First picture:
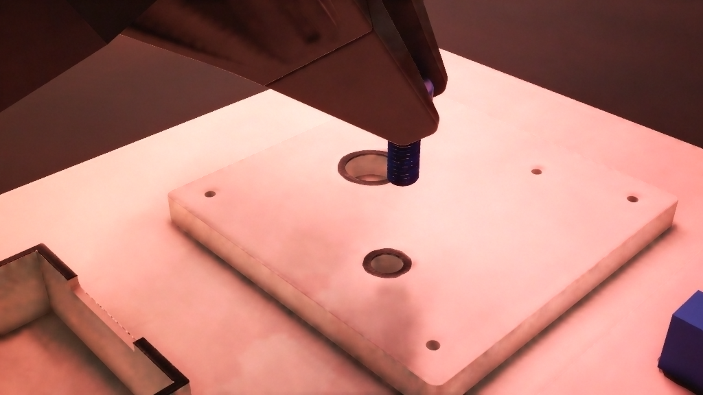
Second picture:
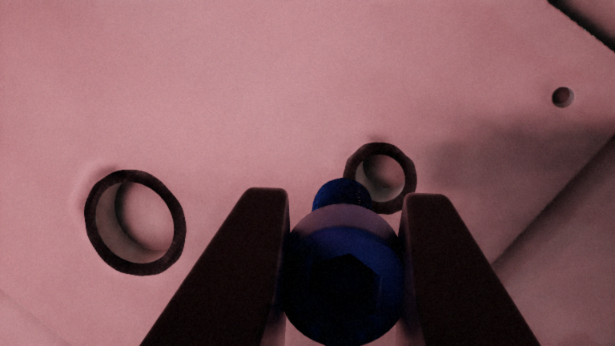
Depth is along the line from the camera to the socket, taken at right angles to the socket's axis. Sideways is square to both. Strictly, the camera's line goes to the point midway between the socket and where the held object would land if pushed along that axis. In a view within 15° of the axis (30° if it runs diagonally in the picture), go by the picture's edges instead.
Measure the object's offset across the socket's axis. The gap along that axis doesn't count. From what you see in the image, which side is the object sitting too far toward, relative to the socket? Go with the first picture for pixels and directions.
The right
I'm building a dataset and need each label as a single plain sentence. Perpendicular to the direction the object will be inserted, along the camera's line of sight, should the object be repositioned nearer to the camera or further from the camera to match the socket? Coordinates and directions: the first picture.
It should be repositioned nearer to the camera.
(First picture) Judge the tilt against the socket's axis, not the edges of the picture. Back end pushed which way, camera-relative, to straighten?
Away from the camera.
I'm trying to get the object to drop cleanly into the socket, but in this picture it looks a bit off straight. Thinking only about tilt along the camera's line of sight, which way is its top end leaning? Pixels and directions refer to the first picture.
Toward the camera
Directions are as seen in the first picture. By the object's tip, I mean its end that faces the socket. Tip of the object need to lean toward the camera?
Yes
